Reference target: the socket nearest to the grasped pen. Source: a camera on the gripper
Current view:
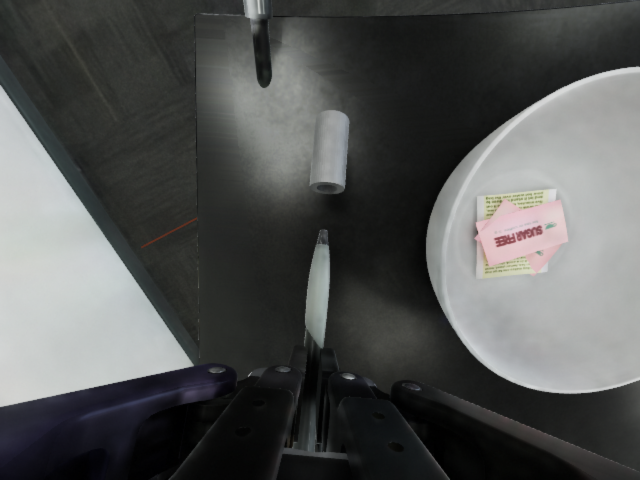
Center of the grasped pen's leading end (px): (323, 230)
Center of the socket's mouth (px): (327, 188)
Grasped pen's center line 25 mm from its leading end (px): (319, 277)
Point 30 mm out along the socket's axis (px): (322, 245)
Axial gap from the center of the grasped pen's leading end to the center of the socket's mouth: 21.1 mm
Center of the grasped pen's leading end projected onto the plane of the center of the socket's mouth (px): (326, 192)

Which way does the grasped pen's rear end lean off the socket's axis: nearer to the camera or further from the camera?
Nearer

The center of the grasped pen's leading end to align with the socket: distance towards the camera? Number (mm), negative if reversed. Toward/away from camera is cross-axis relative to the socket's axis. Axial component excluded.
+5.7
